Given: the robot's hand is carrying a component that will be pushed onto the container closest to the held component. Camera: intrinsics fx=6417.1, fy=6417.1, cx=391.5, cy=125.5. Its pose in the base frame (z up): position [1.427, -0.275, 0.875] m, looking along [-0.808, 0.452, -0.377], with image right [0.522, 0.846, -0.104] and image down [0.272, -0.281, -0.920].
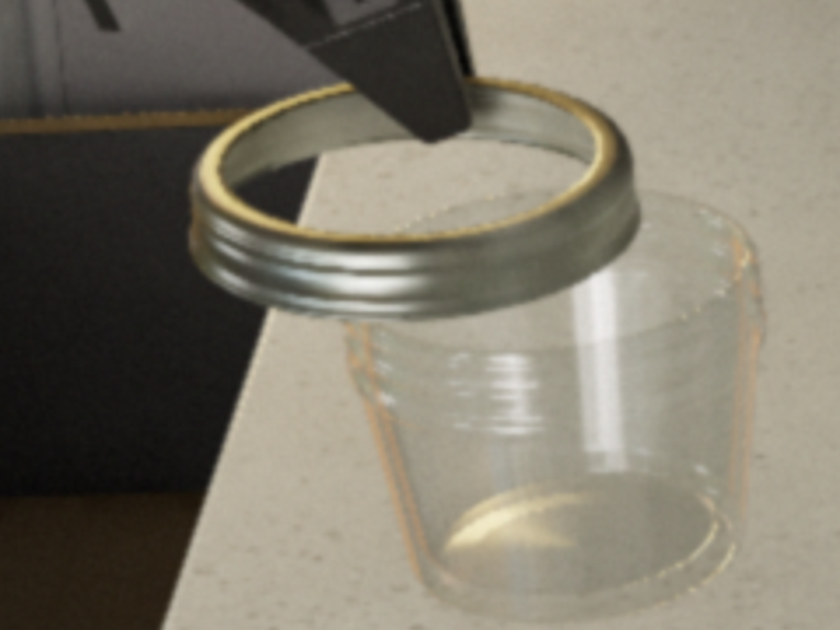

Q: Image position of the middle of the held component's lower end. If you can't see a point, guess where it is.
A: (415, 227)
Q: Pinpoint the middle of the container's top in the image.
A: (548, 266)
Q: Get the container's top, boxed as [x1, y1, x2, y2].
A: [342, 184, 755, 354]
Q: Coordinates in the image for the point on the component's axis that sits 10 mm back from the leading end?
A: (412, 181)
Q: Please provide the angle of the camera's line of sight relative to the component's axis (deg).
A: 66
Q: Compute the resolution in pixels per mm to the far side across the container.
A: 2.0
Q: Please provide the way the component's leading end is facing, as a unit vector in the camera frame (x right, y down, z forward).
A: [0.07, 0.92, 0.39]
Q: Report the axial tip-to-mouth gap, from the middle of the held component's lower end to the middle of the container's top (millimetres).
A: 11
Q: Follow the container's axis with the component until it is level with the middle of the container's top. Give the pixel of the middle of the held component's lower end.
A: (421, 277)
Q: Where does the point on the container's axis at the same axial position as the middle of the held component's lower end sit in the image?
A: (543, 216)
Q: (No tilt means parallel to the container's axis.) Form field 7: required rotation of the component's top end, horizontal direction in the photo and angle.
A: Left, 2°
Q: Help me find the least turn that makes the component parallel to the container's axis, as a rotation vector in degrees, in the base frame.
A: [1, -2, 0]
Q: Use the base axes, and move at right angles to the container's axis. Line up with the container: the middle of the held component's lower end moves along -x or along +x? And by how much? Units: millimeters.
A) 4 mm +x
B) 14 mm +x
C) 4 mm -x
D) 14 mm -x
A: B
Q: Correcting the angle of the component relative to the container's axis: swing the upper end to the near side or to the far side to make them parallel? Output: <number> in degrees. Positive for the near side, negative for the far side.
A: -1
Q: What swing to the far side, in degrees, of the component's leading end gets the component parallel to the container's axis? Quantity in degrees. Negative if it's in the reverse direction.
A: -1
